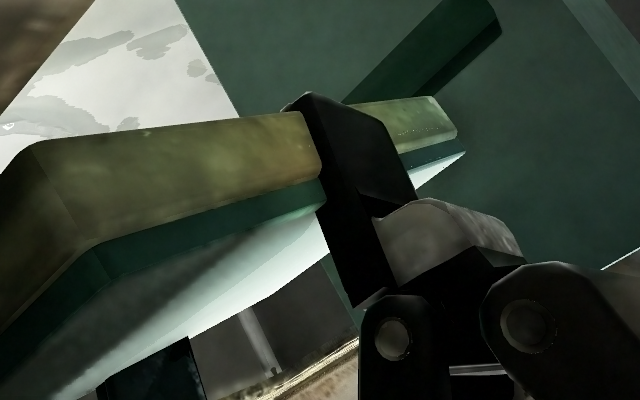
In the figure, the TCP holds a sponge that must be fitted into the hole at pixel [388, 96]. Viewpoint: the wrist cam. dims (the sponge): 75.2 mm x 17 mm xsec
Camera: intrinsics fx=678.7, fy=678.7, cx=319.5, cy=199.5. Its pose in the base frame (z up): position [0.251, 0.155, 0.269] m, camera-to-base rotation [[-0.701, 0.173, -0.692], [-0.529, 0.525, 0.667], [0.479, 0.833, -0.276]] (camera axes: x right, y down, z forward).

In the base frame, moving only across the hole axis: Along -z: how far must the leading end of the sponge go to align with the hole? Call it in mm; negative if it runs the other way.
+23.2
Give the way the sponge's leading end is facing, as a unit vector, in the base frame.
[-0.96, 0.23, -0.15]
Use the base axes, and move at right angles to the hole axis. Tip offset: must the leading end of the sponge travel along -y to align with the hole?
yes
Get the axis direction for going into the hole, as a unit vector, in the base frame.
[-0.99, 0.11, 0.00]
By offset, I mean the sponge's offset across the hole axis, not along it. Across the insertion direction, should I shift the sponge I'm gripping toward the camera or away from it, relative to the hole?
I should shift it toward the camera.
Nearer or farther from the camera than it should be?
farther
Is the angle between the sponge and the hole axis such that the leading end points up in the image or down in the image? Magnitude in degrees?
4° up
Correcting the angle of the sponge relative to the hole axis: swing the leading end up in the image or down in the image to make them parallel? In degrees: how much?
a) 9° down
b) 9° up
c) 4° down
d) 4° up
c
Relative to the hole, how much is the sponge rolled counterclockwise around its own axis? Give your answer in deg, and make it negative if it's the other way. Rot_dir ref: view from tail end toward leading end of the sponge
-1
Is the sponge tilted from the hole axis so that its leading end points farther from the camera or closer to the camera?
farther
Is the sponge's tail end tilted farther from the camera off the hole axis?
no
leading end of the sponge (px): [344, 203]
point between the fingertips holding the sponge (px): [208, 196]
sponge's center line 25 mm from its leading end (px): [296, 222]
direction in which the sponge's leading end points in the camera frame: [0.48, -0.17, 0.86]
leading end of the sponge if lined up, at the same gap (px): [341, 95]
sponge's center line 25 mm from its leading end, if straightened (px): [281, 215]
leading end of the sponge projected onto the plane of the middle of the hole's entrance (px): [389, 195]
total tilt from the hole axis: 11°
